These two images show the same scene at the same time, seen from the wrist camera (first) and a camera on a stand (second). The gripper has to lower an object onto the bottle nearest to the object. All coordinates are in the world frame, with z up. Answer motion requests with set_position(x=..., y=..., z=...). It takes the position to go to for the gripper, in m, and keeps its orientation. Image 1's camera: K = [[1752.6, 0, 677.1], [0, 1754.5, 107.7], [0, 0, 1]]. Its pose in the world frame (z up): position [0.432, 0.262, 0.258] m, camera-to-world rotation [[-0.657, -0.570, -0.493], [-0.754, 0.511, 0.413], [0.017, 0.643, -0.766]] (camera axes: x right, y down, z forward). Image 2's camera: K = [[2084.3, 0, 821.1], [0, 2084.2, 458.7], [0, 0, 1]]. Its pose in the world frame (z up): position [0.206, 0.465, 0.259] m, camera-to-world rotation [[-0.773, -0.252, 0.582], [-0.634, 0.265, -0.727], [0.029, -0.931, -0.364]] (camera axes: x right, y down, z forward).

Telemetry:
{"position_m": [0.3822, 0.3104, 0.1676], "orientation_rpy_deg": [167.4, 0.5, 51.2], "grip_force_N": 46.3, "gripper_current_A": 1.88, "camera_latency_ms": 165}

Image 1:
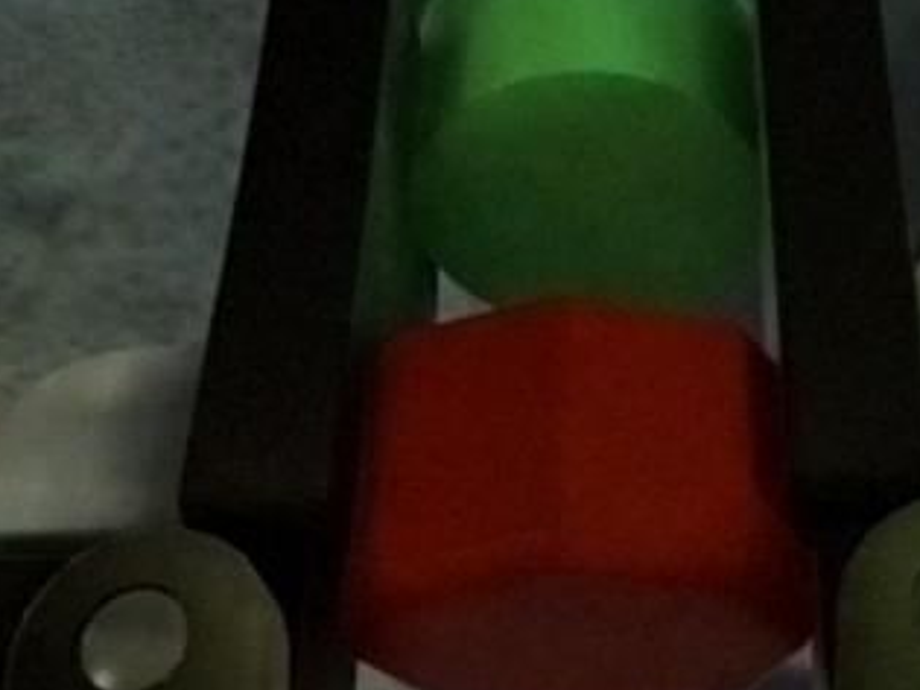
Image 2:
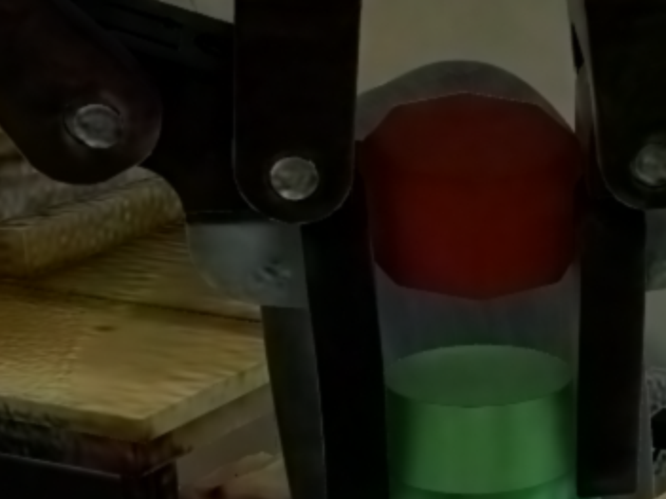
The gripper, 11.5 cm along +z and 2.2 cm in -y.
set_position(x=0.3822, y=0.2884, z=0.2826)

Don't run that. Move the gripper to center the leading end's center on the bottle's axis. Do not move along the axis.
set_position(x=0.3823, y=0.3102, z=0.1676)
